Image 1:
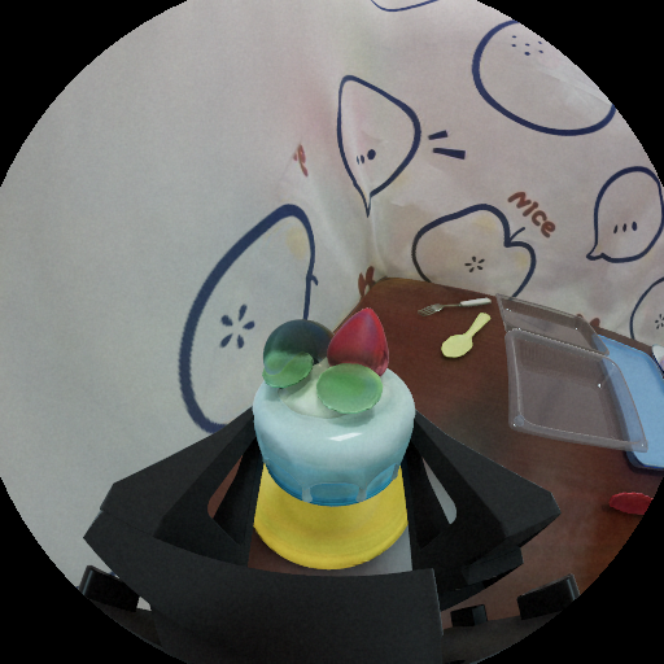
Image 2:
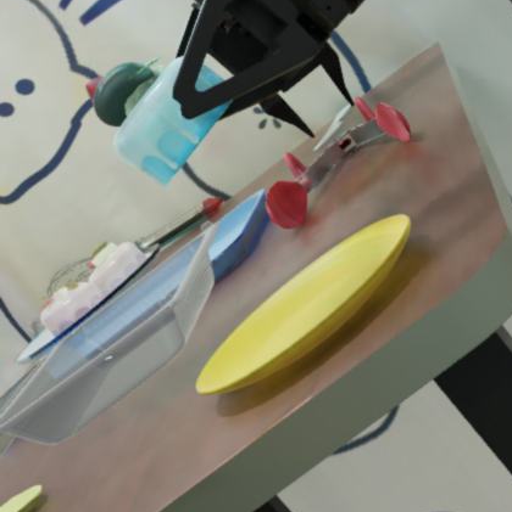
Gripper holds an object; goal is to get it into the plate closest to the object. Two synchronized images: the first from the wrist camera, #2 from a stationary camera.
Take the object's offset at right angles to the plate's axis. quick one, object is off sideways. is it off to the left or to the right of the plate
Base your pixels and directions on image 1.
to the right

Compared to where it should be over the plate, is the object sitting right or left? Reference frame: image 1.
right

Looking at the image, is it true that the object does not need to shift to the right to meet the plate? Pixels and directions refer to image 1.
Yes

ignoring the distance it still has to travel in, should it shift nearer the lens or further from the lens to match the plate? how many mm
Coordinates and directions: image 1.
further from the lens, 18.6 mm

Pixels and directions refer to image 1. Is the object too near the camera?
Yes

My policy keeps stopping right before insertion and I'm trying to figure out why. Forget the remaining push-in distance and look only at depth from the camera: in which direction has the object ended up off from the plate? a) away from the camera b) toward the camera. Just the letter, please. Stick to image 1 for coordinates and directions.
b

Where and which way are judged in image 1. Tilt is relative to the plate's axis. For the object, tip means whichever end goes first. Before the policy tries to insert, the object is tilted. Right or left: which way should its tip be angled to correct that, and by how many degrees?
Right, 7 degrees

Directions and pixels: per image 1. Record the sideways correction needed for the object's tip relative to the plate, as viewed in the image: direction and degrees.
Right, 7°

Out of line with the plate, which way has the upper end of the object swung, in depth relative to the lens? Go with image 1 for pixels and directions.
Away from the lens

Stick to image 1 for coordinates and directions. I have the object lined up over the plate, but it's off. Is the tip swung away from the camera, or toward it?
Toward the camera.

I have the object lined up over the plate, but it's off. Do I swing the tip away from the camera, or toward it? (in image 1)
Away from the camera.
